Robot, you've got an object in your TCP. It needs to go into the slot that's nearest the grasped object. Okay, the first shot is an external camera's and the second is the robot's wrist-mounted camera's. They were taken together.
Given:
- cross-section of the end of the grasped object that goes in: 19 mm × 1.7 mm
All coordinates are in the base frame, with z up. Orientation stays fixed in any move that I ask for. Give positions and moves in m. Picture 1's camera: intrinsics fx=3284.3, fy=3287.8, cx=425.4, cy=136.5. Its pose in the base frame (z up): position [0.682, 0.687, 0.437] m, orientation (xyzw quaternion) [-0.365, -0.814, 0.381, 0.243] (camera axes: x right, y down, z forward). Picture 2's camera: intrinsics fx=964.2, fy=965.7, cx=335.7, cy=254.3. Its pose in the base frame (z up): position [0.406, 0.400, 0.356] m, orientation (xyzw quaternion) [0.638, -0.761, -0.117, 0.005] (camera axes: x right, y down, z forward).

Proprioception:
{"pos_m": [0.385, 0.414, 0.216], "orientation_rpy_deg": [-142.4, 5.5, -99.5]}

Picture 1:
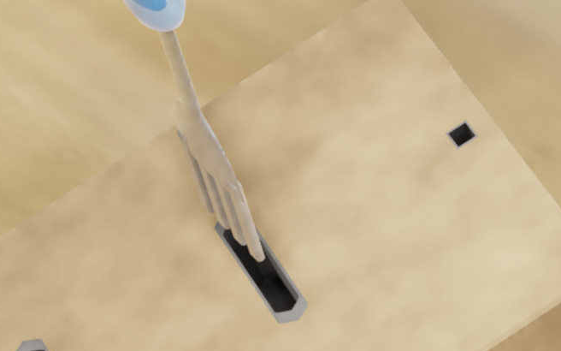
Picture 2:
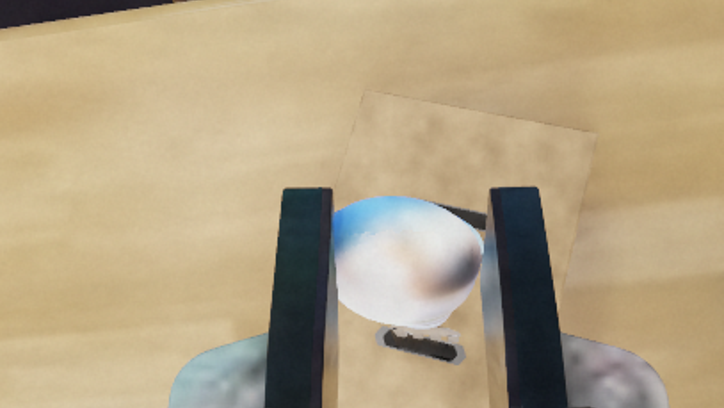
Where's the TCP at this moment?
[0.385, 0.414, 0.216]

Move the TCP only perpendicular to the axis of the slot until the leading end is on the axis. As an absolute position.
[0.385, 0.417, 0.216]
